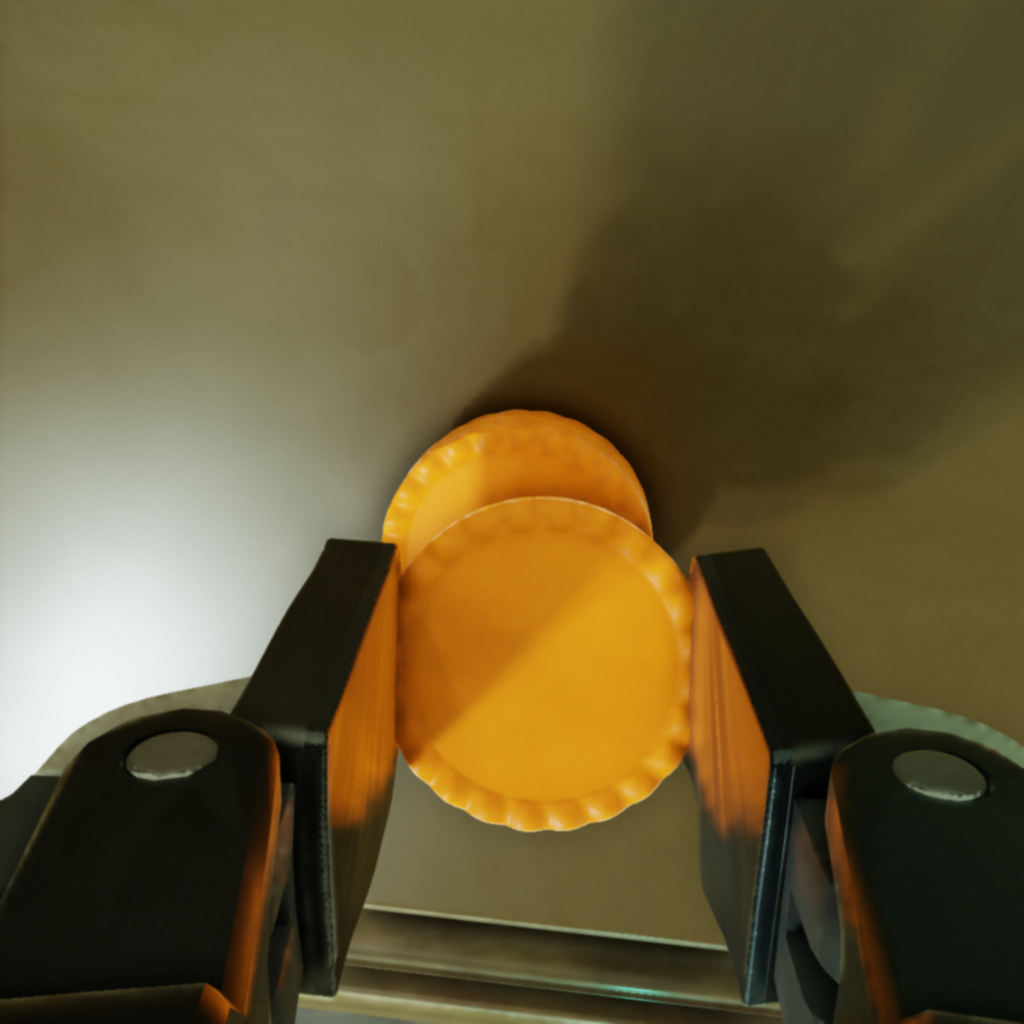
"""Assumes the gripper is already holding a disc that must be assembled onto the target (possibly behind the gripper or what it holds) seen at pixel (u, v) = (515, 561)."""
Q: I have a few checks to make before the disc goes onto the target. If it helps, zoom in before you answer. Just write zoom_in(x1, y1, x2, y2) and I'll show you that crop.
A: zoom_in(240, 320, 780, 860)
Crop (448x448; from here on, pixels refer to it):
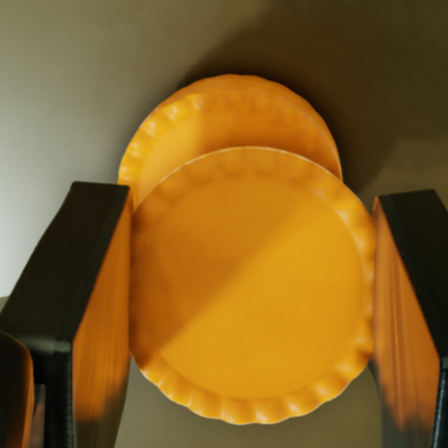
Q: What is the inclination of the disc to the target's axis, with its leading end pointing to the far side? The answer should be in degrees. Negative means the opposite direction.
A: 15
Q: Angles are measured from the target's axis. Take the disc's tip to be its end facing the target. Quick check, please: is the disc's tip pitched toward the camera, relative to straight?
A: No
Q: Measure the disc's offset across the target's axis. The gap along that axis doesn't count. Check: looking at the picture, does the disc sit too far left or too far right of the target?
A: Too far right
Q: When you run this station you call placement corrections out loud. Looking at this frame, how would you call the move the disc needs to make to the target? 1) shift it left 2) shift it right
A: 1
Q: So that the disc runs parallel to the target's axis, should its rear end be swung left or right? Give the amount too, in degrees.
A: 2 degrees left
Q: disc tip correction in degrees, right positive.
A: 2
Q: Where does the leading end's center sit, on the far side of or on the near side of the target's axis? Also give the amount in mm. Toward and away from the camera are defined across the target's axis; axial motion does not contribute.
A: 2.4 mm to the far side
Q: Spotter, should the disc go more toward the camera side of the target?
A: Yes
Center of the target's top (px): x=228, y=200
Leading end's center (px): x=250, y=277
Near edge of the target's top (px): x=248, y=90
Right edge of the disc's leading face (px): x=379, y=300
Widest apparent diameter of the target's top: 230 px
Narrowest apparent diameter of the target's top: 210 px
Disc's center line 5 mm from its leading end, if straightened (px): x=247, y=295
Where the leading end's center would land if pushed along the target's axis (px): x=257, y=222
